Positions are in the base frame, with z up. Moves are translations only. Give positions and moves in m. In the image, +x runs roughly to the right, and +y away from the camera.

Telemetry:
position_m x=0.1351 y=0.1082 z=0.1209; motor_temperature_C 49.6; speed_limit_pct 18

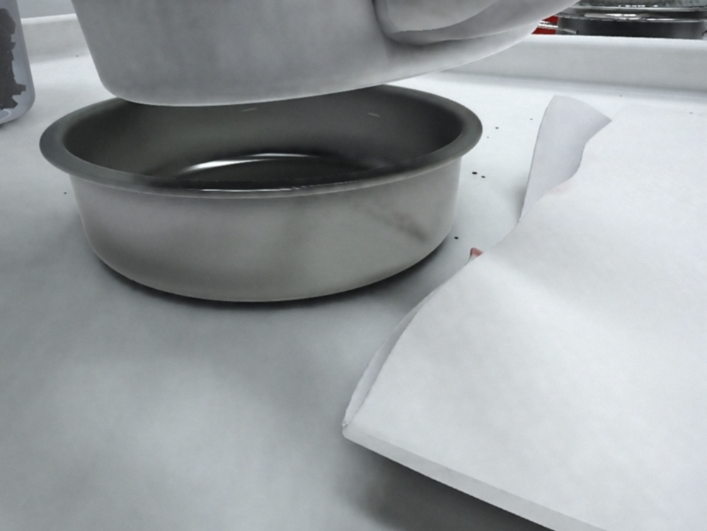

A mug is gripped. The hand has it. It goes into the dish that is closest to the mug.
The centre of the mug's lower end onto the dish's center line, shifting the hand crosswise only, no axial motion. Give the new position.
x=0.1227 y=0.1237 z=0.1209

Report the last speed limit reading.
18%
